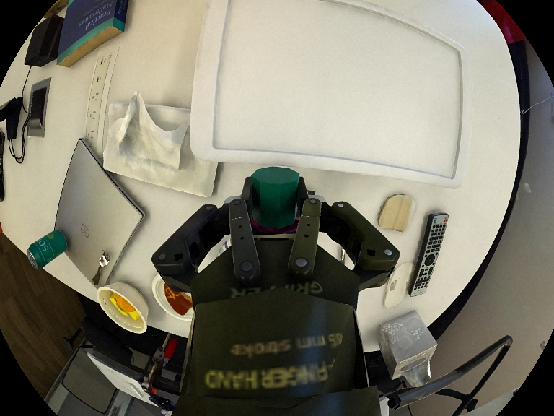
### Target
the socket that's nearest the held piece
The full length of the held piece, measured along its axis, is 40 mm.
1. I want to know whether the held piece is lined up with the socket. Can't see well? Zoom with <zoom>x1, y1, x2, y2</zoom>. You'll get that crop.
<zoom>210, 150, 320, 260</zoom>
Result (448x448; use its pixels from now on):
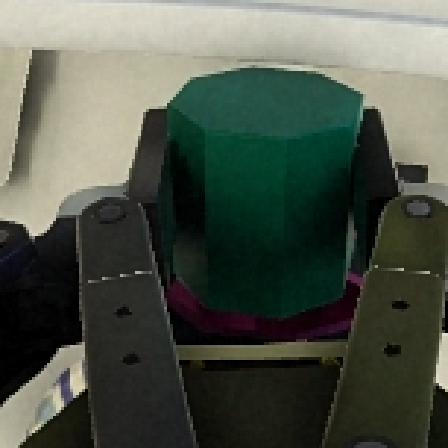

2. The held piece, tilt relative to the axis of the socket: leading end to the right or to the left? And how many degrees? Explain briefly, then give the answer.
Leading end at (264, 267)
30 mm back along its center line: (266, 142)
If it were straight, that would be at (266, 133)
The difference has a component of 0.1 px to the right
At about 4.82 px/mm, that's 0.1 / 4.82 = 0.0 mm
Its back end leans asin(0.0 / 30) = 0° that way
Answer: 0°

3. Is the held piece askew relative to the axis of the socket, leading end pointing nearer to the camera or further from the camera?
further

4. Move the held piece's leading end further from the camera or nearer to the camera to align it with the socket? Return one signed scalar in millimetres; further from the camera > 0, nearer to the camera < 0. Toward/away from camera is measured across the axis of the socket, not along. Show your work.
Leading end at (264, 267), socket at (272, 293)
Gap along the axis ≈ 7.8 mm
Pushed straight in, it lands at (263, 300)
Its miss has a component of 6.8 px nearer to the camera
Scale that way ≈ 1.73 px/mm
Offset = 6.8 / 1.73 = 3.9 mm
Answer: 3.9

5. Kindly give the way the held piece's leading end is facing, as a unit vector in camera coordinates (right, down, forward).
[-0.02, 0.86, 0.51]
